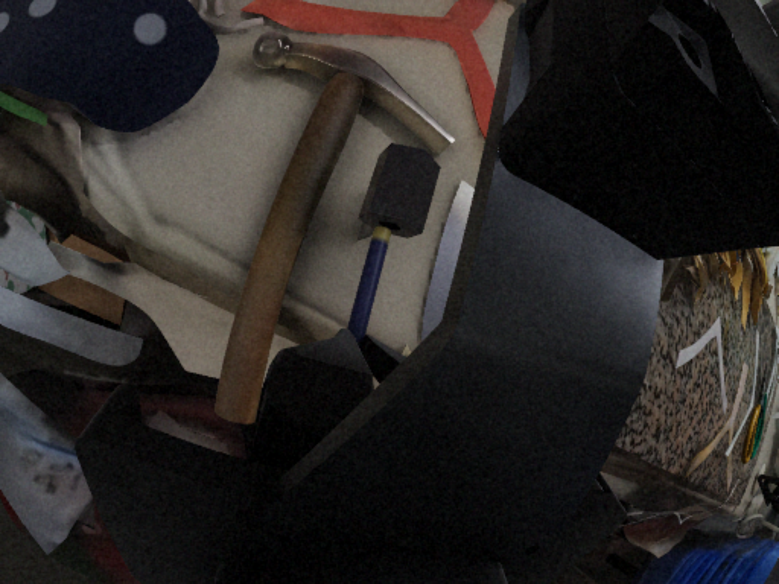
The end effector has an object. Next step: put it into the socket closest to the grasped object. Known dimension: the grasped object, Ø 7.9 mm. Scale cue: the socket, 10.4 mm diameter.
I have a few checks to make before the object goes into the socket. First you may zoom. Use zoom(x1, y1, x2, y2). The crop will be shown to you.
zoom(330, 160, 490, 320)
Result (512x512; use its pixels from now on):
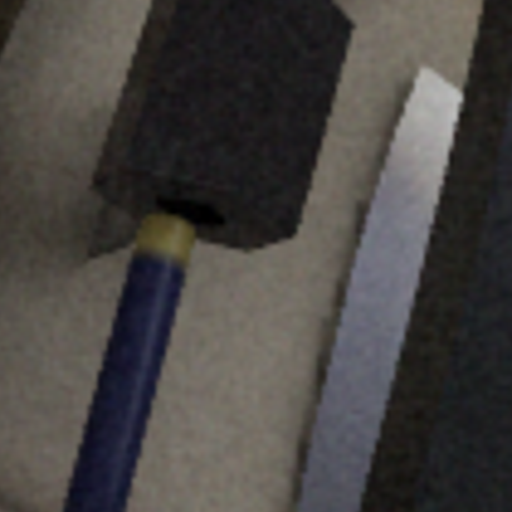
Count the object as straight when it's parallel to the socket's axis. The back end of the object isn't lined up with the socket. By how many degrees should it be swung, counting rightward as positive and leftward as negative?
-2°
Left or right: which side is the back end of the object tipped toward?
Right
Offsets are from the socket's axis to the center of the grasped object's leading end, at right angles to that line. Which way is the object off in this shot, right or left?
It's off to the left.
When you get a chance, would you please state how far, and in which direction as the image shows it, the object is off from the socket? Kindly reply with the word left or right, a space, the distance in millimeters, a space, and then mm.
left 2.3 mm
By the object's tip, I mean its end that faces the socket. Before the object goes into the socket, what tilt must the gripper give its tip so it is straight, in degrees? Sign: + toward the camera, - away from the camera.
+8°
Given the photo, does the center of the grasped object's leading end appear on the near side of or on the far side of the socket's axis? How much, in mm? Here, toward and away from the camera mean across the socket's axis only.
Can't tell exactly from this view: probably between 10.0 mm to the near side and 0.0 mm. I'd look again from closer, or from another side.
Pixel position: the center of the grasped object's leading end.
[170, 223]
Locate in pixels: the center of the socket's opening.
[190, 212]
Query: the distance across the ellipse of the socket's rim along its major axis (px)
73
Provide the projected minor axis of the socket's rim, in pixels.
21
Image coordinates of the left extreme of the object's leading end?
[142, 215]
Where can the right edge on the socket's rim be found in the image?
[225, 223]
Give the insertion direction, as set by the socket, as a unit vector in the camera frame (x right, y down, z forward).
[0.28, -0.95, 0.12]
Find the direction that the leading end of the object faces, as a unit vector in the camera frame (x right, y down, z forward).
[0.23, -0.94, 0.25]
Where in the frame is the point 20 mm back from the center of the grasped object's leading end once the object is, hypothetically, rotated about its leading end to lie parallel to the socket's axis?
[129, 358]
